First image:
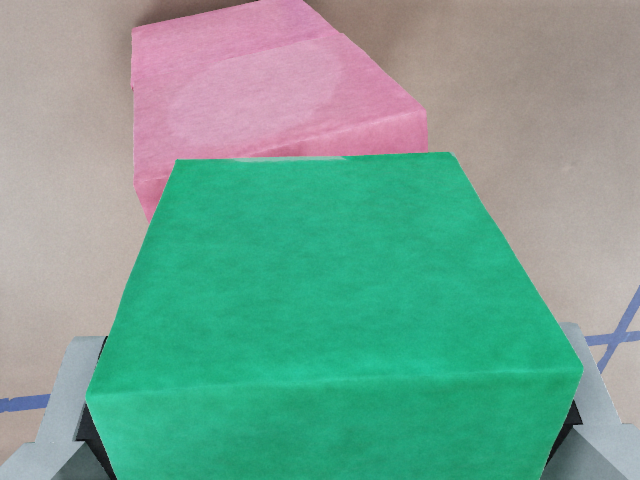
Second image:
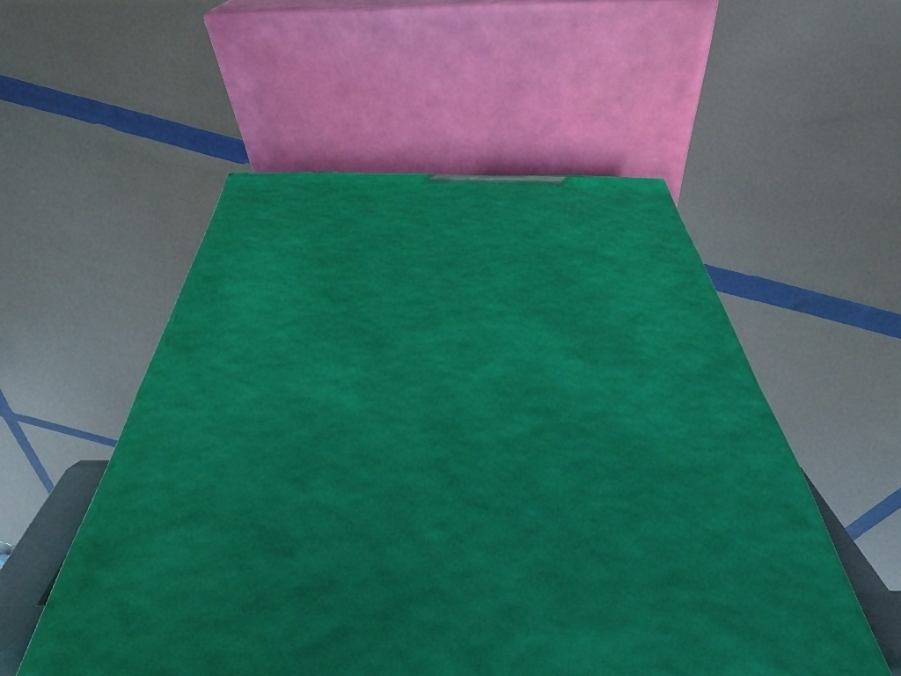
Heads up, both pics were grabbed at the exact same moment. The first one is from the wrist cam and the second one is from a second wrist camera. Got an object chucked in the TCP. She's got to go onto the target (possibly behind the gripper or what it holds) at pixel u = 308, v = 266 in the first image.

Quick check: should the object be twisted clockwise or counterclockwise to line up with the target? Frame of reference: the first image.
counterclockwise
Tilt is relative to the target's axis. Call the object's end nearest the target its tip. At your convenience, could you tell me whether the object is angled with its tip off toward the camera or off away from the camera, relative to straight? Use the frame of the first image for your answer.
Away
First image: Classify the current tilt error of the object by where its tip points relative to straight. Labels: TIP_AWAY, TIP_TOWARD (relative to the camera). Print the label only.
TIP_AWAY
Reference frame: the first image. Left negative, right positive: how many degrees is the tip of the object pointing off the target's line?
13°
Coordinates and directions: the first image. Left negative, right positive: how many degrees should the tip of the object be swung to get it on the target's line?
-13°
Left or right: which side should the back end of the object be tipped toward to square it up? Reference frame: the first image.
Right
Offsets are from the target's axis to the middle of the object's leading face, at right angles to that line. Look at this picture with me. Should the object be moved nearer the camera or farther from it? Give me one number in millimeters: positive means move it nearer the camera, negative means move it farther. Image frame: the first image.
-8 mm
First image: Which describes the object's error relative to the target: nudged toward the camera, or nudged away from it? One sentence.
It's nudged toward the camera.
